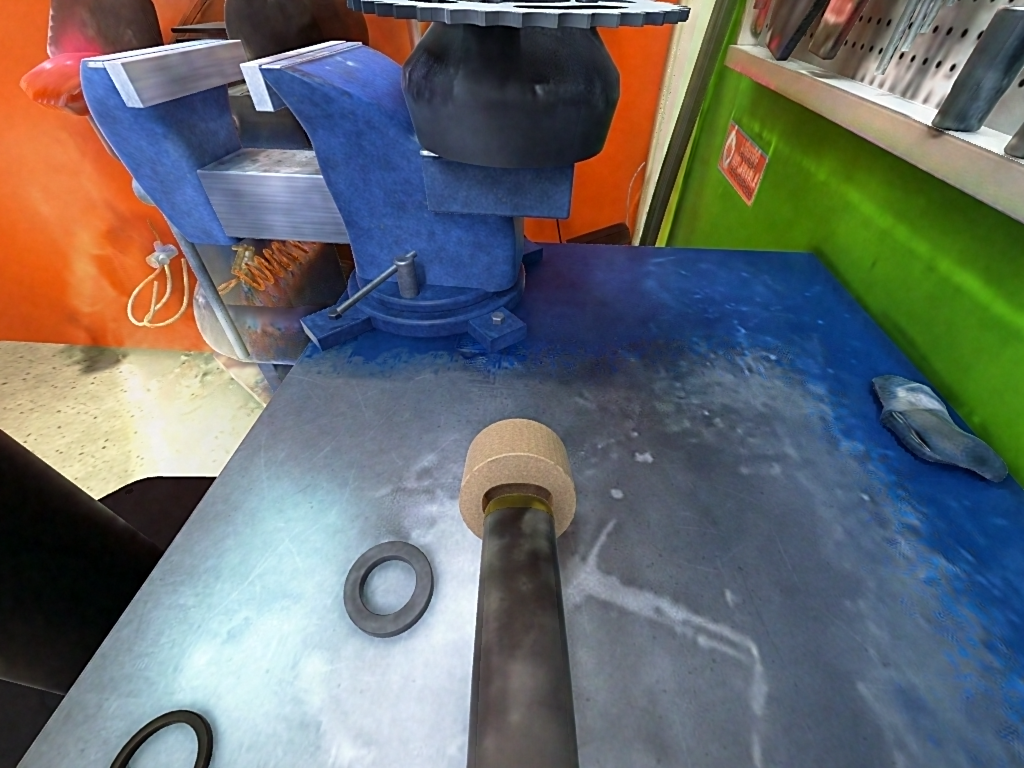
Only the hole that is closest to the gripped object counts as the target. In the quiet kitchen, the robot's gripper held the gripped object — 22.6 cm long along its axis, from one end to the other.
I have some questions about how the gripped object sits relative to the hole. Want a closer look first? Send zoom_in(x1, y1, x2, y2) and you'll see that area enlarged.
zoom_in(300, 358, 710, 768)
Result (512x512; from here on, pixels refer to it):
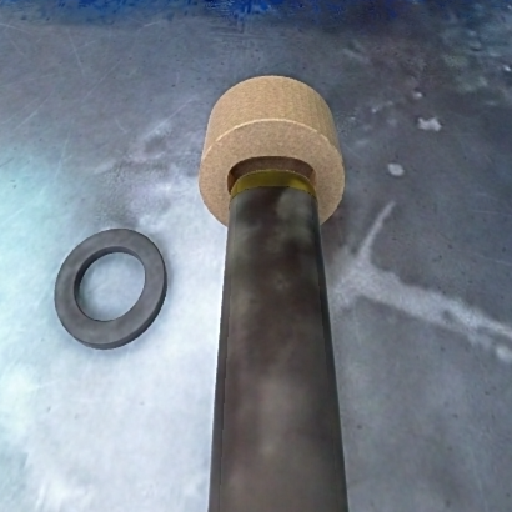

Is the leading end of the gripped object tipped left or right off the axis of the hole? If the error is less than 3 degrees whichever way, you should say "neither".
neither

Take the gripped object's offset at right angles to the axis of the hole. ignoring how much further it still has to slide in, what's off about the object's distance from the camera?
it's too far

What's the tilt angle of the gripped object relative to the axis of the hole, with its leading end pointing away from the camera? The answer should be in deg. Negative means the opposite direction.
0

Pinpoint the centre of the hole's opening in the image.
[272, 183]

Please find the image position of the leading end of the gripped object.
[273, 189]

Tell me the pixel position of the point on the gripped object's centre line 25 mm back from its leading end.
[274, 242]

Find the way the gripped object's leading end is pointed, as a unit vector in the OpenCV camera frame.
[0.00, -0.38, 0.93]

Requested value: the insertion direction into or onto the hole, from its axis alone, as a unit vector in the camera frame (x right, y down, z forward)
[0.00, -0.37, 0.93]

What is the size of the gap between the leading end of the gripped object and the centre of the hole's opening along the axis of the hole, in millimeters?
0.4

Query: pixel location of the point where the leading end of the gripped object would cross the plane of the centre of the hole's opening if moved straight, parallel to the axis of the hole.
[273, 189]

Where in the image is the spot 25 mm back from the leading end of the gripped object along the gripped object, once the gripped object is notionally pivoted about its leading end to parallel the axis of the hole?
[274, 242]
